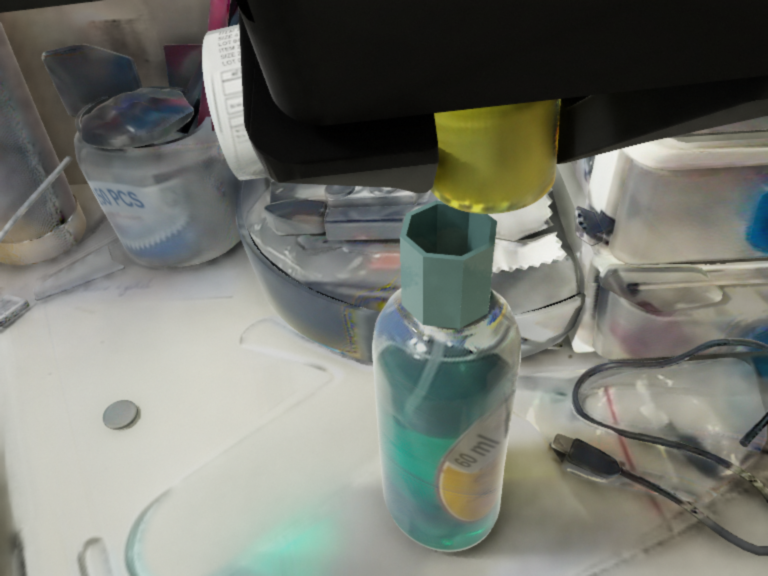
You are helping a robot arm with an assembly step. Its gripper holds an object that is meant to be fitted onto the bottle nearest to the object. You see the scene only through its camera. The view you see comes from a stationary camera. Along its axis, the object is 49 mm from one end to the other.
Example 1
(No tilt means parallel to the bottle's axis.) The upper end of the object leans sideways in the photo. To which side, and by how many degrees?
Left, 4°

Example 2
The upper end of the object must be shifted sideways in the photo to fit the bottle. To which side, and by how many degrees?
Right, 4°

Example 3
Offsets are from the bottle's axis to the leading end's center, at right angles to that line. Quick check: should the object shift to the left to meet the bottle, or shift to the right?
It should shift to the left.

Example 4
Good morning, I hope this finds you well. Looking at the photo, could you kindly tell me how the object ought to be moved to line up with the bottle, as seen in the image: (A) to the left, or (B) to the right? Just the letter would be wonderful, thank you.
A

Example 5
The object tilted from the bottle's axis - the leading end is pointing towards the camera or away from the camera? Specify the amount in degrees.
0°

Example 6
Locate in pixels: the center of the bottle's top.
[449, 228]

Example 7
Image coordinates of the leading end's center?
[489, 178]

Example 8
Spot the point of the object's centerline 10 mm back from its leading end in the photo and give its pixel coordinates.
[489, 138]

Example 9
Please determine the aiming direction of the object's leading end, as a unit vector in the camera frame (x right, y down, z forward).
[0.11, 0.74, 0.66]

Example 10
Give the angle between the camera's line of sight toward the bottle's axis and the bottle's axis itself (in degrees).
52

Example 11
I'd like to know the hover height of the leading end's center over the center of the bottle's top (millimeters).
13.9

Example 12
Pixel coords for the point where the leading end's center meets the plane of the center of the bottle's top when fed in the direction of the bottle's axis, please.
[485, 227]
